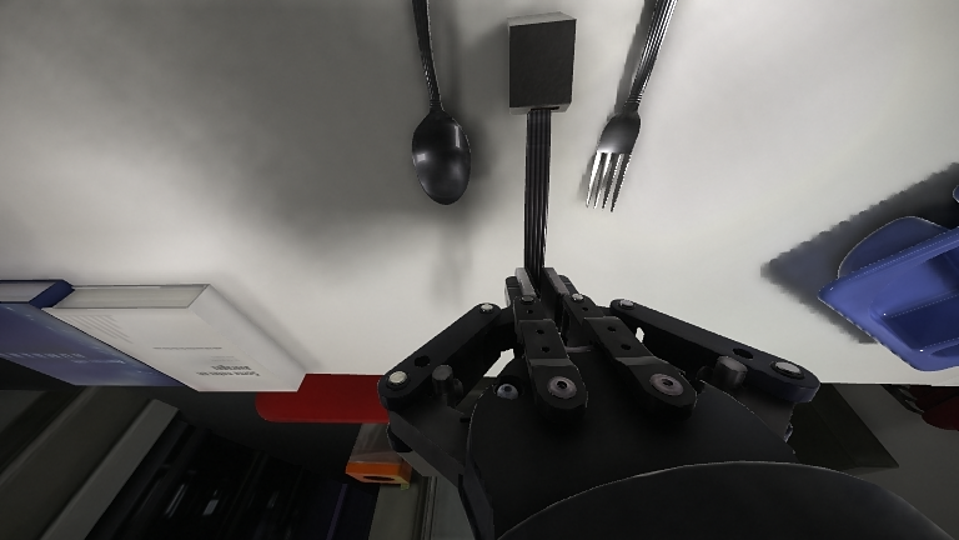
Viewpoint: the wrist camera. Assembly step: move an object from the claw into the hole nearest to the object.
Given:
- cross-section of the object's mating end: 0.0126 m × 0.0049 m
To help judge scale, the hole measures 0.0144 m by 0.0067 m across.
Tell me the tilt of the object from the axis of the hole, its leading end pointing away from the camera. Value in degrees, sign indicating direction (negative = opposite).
0
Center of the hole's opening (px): (544, 108)
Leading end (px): (539, 110)
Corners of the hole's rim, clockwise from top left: (530, 108), (560, 106), (558, 109), (530, 111)
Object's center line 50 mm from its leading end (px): (535, 211)
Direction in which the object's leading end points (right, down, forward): [-0.02, -0.96, -0.29]
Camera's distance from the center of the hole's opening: 16.8 cm
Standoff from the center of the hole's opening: 1.3 mm
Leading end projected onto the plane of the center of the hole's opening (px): (539, 108)
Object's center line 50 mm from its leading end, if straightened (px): (536, 211)
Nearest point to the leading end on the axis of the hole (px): (544, 111)
